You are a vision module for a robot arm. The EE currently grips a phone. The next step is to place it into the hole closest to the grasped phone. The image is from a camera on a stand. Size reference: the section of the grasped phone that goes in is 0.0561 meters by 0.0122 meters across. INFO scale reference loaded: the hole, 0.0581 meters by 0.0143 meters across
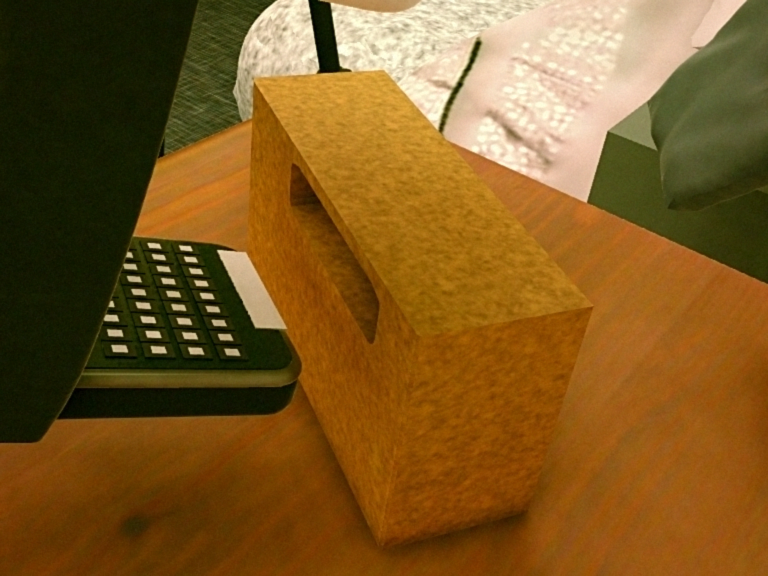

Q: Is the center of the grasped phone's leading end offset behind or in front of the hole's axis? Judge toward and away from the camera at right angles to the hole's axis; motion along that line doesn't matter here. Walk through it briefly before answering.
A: Leading end at x=269, y=321, hole at x=329, y=246
Gap along the axis ≈ 16.0 mm
Pushed straight in, it lands at x=336, y=310
Its miss has a component of 2.5 px away from the viewer
Scale that way ≈ 1.4 px/mm
Offset = 2.5 / 1.4 = 1.8 mm
So: behind
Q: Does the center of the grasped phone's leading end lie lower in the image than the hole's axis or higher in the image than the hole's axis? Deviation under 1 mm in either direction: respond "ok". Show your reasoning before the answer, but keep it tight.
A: Leading end at x=269, y=321, hole at x=329, y=246
Gap along the axis ≈ 16.0 mm
Pushed straight in, it lands at x=336, y=310
Its miss has a component of 64.5 px toward the bottom of the picture
Scale that way ≈ 4.36 px/mm
Offset = 64.5 / 4.36 = 14.8 mm
So: lower
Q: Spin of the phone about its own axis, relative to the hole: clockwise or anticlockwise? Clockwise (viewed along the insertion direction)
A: anticlockwise
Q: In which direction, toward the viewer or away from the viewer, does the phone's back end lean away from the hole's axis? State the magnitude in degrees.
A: toward, 7°
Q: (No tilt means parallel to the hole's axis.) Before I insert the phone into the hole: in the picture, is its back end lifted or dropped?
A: Lifted
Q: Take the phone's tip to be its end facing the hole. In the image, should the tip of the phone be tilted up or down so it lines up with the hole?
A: up
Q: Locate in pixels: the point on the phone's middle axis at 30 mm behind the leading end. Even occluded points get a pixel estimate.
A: x=135, y=317
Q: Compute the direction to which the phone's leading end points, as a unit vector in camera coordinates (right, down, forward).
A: [0.88, 0.04, 0.48]
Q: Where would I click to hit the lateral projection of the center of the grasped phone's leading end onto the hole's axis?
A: x=261, y=255
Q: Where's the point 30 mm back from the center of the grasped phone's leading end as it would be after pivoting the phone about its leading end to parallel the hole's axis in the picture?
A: x=133, y=343
